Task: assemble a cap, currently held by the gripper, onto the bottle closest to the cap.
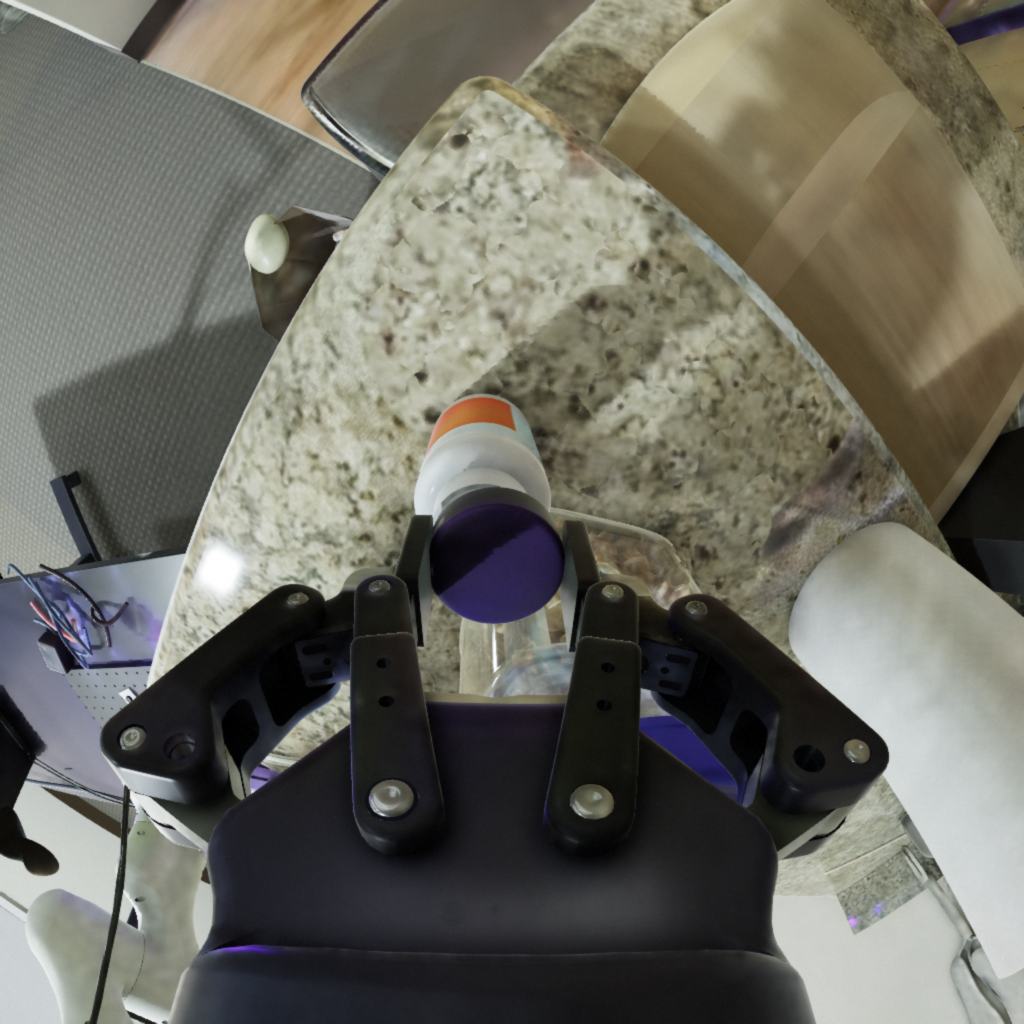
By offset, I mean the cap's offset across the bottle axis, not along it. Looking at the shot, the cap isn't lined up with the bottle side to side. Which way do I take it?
Left
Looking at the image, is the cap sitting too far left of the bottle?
No
